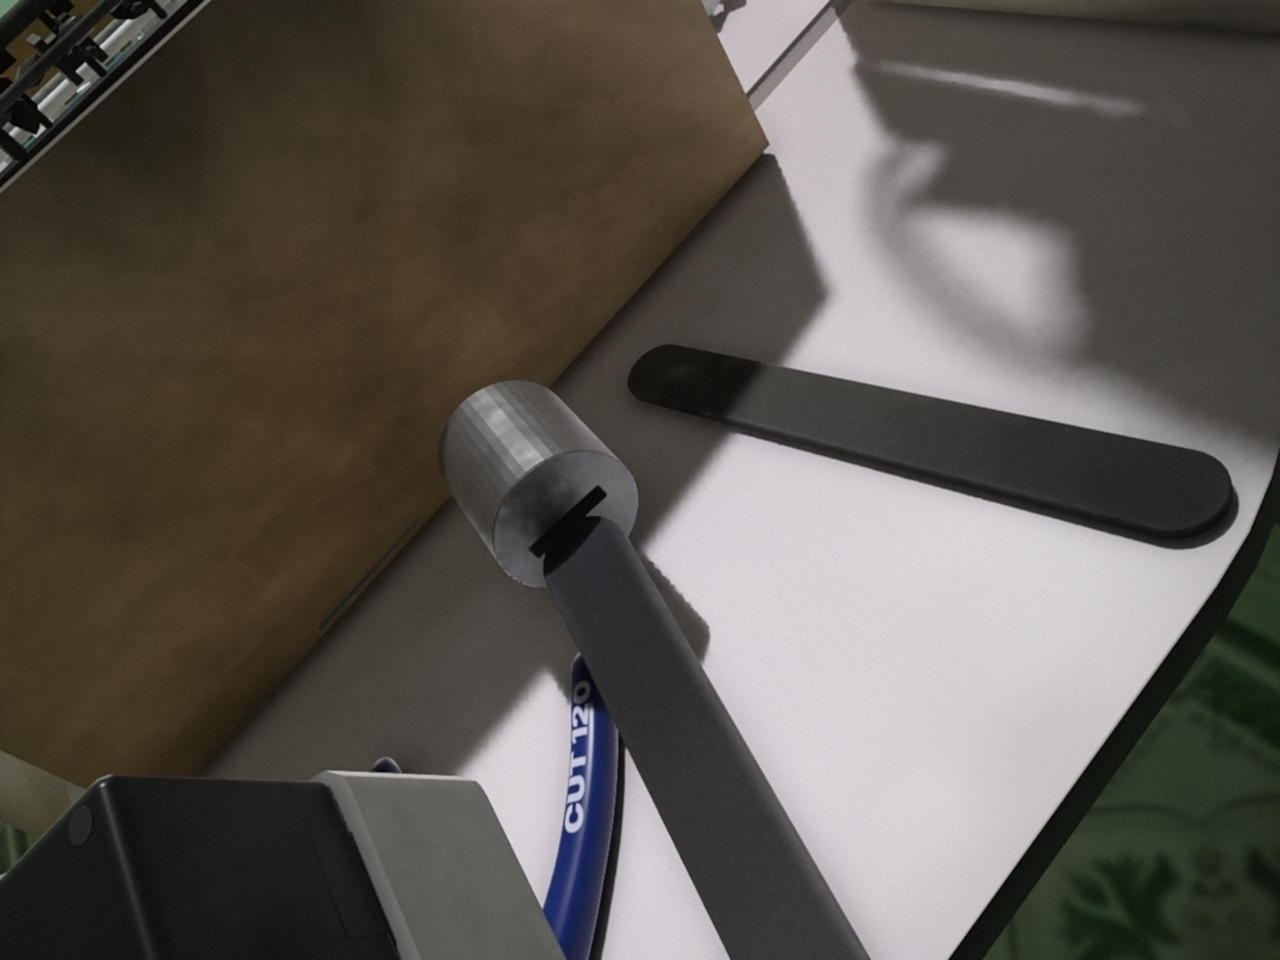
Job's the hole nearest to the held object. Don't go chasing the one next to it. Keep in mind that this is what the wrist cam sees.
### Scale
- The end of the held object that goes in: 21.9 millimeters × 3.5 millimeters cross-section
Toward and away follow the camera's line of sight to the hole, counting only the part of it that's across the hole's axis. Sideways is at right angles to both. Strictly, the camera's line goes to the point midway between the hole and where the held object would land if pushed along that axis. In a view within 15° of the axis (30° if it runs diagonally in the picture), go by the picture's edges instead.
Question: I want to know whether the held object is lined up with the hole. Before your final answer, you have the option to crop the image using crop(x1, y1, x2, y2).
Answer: crop(370, 400, 770, 800)
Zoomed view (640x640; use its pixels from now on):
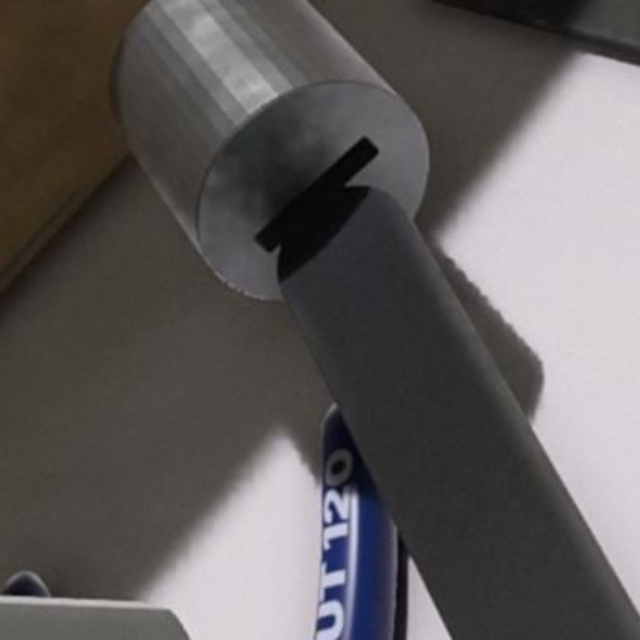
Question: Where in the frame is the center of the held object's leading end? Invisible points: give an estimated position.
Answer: [319, 204]
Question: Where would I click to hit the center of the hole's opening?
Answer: [316, 194]
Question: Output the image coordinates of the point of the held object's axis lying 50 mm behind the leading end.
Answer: [455, 462]
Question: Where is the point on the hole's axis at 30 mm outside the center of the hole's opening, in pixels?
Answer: [405, 303]
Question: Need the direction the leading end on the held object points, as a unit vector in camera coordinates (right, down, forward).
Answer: [-0.41, -0.66, 0.63]
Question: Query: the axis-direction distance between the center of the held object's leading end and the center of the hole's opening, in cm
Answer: 0.13 cm
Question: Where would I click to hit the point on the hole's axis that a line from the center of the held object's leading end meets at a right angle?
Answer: [320, 199]
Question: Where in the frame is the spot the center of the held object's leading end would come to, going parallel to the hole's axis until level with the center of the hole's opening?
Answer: [315, 199]
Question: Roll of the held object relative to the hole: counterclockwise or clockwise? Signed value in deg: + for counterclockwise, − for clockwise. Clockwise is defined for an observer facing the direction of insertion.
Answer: -0.7
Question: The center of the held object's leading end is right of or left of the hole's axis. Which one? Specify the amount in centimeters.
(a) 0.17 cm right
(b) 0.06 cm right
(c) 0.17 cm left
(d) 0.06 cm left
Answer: d
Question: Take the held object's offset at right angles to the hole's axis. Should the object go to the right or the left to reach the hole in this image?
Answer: The right
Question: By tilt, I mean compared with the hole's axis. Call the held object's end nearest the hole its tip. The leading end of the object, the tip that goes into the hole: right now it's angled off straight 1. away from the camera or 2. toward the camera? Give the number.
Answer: 2
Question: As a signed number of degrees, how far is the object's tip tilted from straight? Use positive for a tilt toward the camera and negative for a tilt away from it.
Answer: +10.1°
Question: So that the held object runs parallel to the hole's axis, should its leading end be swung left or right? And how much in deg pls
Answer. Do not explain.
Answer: left, 8.6°
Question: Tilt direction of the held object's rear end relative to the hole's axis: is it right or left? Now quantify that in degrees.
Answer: left, 8.6°
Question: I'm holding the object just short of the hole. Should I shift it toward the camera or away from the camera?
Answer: I should shift it toward the camera.
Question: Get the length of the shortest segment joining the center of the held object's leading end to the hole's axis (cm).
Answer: 0.09 cm
